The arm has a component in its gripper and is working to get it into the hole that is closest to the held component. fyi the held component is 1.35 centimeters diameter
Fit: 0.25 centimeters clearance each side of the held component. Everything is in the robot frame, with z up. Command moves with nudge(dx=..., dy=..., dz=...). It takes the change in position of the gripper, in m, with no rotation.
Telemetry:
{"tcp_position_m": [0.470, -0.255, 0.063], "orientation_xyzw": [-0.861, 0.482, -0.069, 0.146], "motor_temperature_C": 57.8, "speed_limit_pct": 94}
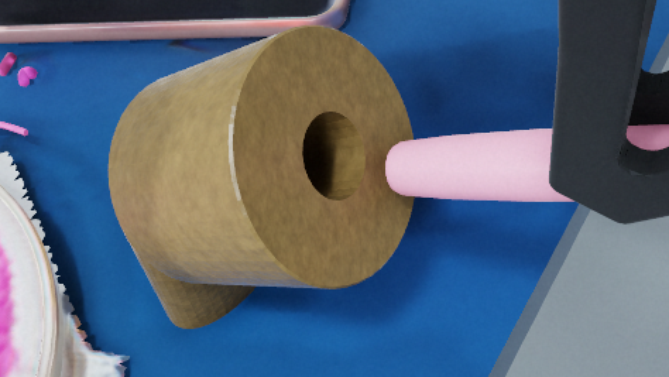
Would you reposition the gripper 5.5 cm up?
nudge(dx=0.000, dy=0.000, dz=0.055)
